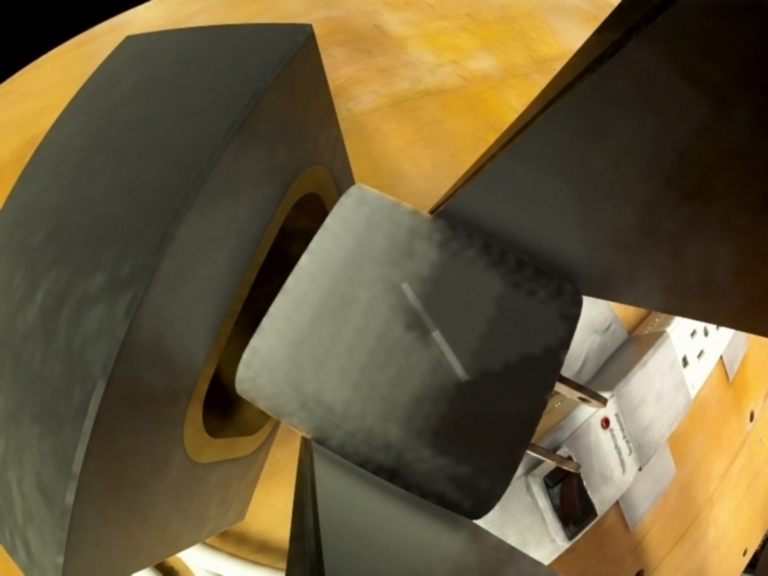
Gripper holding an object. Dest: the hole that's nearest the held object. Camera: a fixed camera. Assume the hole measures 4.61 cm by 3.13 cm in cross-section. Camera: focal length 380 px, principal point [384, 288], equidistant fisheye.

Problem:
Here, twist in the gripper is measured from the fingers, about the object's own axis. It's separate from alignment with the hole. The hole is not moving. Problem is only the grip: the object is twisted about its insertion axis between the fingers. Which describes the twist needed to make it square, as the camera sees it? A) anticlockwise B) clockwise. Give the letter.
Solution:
A

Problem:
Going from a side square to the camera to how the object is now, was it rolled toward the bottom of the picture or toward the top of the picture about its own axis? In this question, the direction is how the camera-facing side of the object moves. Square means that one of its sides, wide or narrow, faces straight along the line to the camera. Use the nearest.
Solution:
up

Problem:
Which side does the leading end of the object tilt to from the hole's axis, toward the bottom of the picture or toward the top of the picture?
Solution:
up

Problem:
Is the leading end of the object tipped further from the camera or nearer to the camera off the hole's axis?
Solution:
nearer
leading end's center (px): [310, 295]
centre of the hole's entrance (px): [281, 323]
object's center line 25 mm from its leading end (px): [435, 361]
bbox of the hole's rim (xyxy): [203, 194, 337, 438]
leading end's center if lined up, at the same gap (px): [298, 330]
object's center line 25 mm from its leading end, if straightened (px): [443, 342]
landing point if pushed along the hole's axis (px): [292, 289]
